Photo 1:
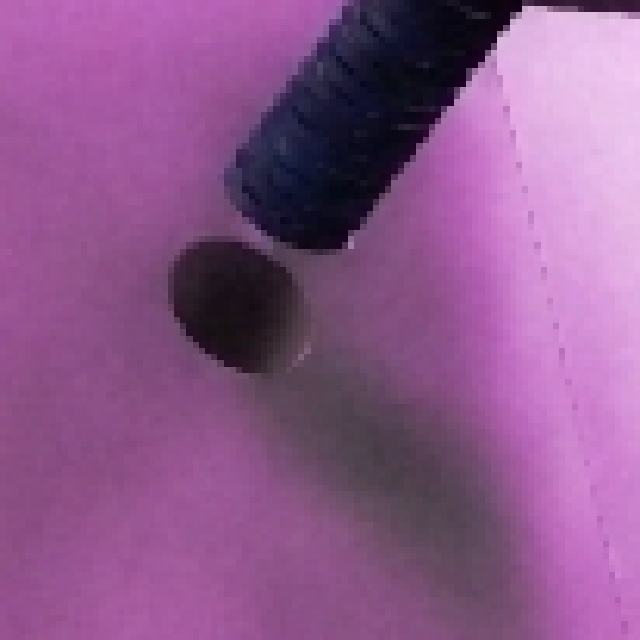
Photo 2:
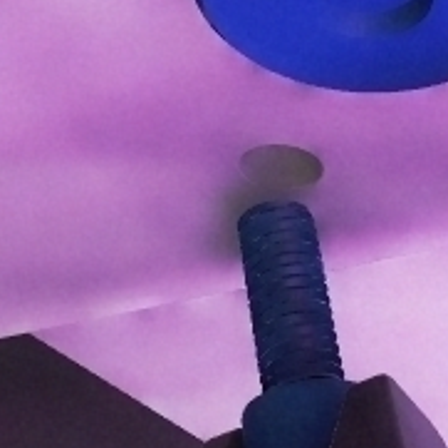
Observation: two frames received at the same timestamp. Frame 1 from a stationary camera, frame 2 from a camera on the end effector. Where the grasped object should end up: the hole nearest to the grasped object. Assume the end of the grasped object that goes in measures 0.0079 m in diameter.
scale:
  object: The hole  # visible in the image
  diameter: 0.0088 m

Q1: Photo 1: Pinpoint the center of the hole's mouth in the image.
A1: [243, 304]

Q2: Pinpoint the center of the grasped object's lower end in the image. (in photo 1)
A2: [285, 206]

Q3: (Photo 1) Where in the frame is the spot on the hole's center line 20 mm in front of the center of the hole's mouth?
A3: [436, 75]

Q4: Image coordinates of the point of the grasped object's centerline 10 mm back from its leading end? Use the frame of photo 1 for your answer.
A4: [388, 66]

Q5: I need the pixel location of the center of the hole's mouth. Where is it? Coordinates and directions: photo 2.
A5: [280, 168]

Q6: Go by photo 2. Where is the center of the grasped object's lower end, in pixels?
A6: [275, 220]

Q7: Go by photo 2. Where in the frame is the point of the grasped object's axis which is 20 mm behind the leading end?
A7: [307, 407]

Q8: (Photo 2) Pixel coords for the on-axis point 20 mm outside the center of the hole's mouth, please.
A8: [264, 345]

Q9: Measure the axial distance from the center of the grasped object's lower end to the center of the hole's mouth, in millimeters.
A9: 7 mm

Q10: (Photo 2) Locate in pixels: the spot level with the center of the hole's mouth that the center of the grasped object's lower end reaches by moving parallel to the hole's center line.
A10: [280, 160]

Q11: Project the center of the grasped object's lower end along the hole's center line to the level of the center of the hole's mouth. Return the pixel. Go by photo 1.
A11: [219, 286]

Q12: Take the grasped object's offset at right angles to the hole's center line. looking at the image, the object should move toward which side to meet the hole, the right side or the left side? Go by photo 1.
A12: the right side

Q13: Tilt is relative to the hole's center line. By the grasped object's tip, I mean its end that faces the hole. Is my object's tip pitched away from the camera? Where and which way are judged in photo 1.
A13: No.

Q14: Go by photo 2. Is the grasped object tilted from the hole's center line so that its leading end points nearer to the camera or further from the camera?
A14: further

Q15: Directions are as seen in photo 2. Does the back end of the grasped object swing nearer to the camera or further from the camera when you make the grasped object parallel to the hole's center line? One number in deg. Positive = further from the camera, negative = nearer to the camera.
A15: 3
